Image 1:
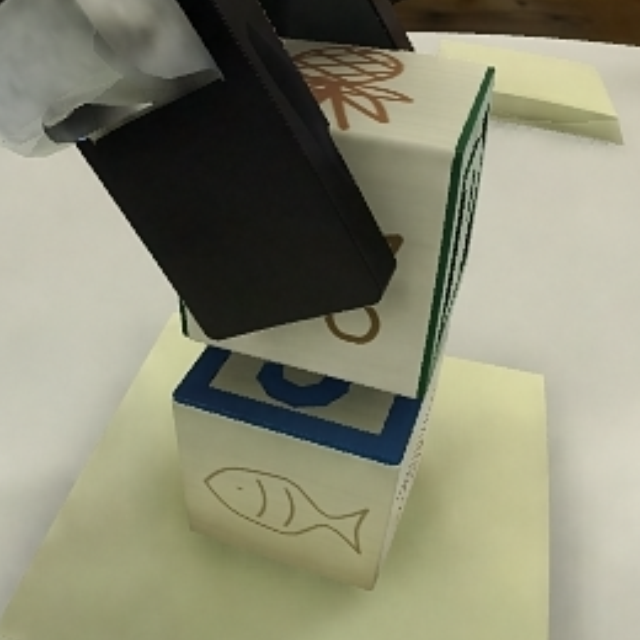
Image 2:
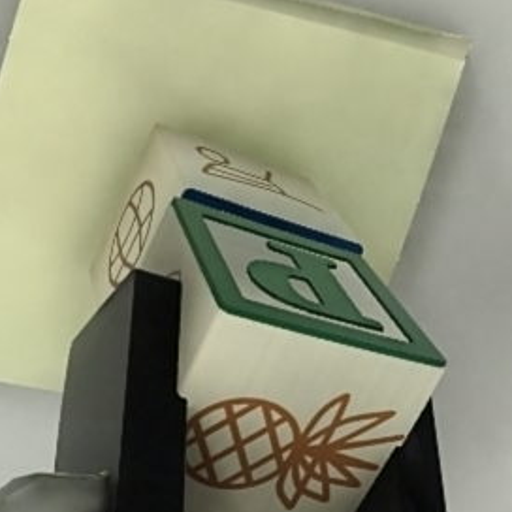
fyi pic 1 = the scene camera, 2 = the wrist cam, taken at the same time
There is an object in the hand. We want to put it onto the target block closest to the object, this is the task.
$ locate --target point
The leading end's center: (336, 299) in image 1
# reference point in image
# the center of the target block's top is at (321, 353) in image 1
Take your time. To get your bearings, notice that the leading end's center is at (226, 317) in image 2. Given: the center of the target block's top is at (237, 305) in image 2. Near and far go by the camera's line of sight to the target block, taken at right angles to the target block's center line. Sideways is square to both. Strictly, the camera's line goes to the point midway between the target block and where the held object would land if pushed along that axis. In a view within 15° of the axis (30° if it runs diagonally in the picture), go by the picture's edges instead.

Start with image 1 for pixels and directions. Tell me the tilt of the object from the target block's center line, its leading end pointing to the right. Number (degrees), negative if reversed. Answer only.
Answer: 0
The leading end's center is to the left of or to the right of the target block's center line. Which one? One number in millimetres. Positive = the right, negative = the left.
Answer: 1.6
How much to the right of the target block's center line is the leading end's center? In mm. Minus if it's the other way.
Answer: 1.6
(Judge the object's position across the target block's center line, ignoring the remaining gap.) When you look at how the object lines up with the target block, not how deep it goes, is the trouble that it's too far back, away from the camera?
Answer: Yes
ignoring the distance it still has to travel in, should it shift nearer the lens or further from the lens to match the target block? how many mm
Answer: nearer the lens, 3.4 mm
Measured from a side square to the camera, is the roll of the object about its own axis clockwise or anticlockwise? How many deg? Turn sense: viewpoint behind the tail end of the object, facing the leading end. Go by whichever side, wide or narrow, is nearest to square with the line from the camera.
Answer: Clockwise, 16°
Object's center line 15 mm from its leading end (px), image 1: (341, 195)
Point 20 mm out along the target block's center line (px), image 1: (327, 219)
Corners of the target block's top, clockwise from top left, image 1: (259, 272), (452, 317), (403, 464), (168, 396)
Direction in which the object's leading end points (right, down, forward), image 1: [0.06, 0.72, 0.69]
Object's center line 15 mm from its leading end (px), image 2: (253, 375)
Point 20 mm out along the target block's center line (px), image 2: (273, 379)
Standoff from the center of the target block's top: 6.4 mm
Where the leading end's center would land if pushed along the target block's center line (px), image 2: (216, 295)
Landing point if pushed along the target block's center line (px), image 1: (334, 338)
